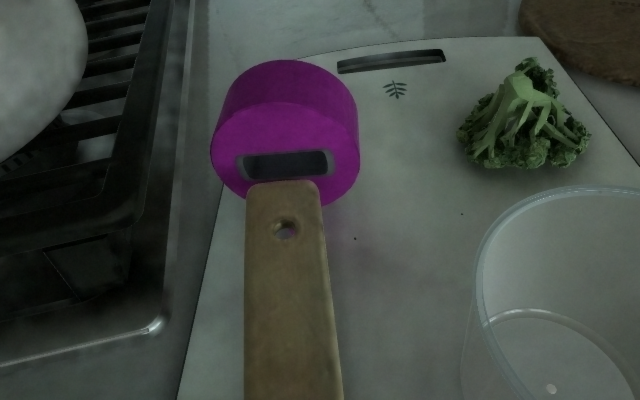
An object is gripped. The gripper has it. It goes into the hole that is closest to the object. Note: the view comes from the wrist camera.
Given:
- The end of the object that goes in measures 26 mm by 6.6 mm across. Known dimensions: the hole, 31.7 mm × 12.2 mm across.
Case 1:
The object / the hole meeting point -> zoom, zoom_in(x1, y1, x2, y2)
zoom_in(70, 70, 400, 400)
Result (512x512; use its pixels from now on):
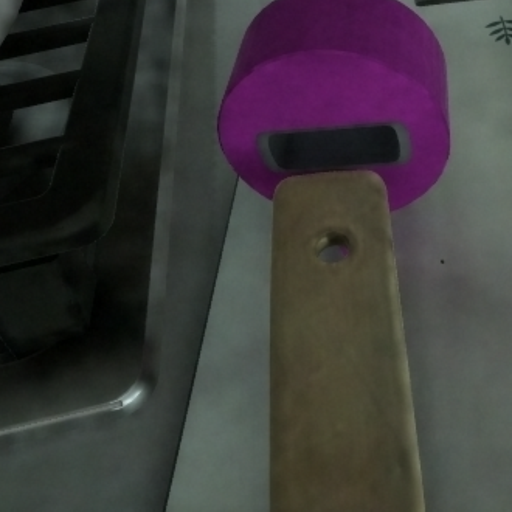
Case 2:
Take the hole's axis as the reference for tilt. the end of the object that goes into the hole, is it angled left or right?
left
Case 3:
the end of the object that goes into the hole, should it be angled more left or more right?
right
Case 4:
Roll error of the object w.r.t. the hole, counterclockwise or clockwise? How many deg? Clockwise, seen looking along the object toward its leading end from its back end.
Clockwise, 7°
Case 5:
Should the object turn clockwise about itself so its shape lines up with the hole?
No
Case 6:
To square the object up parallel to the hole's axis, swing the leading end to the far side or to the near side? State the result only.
Far side
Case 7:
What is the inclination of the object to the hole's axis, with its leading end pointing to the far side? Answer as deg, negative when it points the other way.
-6
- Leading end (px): (329, 176)
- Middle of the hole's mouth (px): (334, 148)
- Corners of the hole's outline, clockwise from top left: (263, 135), (396, 124), (402, 161), (277, 170)
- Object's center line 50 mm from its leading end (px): (340, 396)
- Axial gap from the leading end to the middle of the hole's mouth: 9.2 mm
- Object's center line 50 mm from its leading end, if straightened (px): (302, 385)
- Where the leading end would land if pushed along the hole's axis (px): (333, 148)
